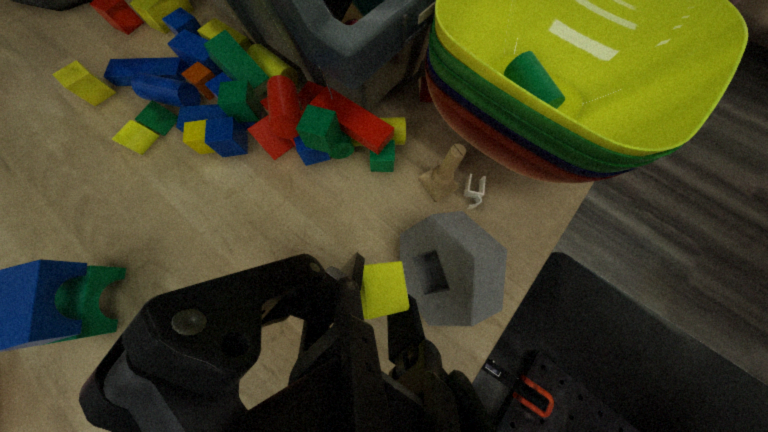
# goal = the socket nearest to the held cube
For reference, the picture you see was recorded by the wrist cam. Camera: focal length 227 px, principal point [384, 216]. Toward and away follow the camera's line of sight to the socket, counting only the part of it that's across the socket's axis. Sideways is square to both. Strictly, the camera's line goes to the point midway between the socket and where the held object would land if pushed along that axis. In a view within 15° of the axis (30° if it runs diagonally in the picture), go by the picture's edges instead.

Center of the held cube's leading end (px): [394, 286]
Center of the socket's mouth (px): [429, 272]
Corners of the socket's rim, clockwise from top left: [412, 257], [435, 248], [450, 290], [424, 294]
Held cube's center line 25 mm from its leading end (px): [361, 291]
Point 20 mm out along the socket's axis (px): [408, 278]
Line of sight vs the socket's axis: 50°
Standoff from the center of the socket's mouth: 33 mm
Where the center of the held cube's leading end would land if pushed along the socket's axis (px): [430, 275]
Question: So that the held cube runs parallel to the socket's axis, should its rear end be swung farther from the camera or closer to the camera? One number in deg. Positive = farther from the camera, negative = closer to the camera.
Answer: 0
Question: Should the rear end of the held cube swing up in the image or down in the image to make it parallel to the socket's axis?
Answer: Down
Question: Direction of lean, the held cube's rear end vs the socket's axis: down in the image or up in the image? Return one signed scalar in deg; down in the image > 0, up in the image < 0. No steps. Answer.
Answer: -6
